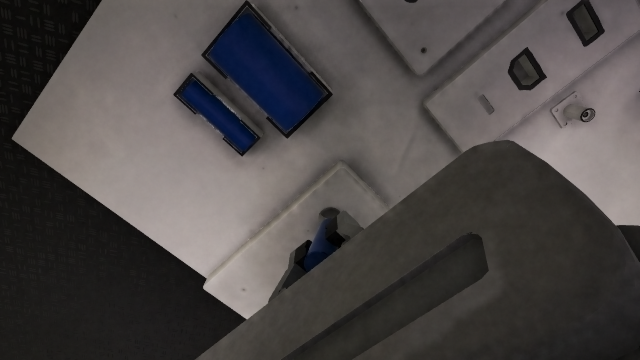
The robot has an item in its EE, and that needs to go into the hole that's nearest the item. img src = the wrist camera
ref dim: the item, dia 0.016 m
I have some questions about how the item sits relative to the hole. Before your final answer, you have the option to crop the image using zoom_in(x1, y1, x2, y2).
zoom_in(280, 200, 400, 320)
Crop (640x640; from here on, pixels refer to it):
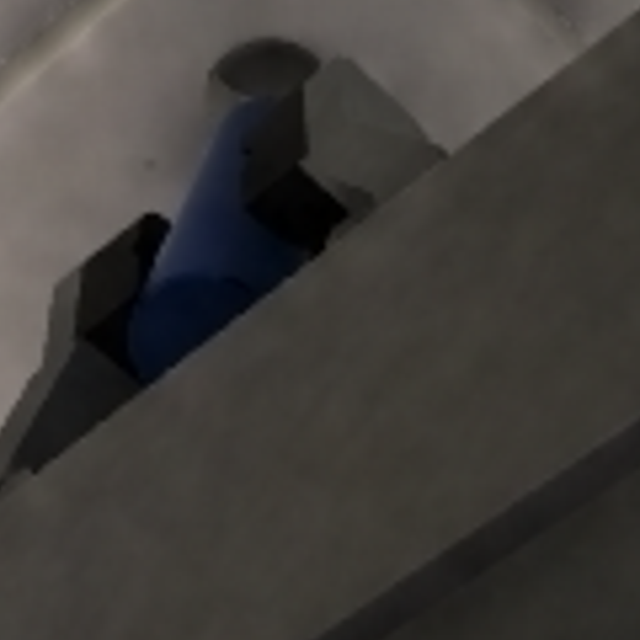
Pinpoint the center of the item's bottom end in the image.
(273, 154)
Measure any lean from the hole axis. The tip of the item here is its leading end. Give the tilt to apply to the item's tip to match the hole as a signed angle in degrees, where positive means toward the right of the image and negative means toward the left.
-9°
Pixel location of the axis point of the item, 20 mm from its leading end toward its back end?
(249, 221)
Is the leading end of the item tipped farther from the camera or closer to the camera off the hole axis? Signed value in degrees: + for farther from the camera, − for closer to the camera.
10
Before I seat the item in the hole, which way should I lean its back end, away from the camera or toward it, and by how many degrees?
Away from the camera, by 10 degrees.
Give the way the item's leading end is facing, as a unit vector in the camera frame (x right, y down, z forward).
[0.17, -0.23, 0.96]
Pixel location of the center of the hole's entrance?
(268, 95)
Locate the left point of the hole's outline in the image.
(205, 98)
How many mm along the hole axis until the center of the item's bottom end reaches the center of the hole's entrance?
11.5 mm
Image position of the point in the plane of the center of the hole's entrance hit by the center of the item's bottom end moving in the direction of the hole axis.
(270, 107)
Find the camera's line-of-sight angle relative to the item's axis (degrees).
24
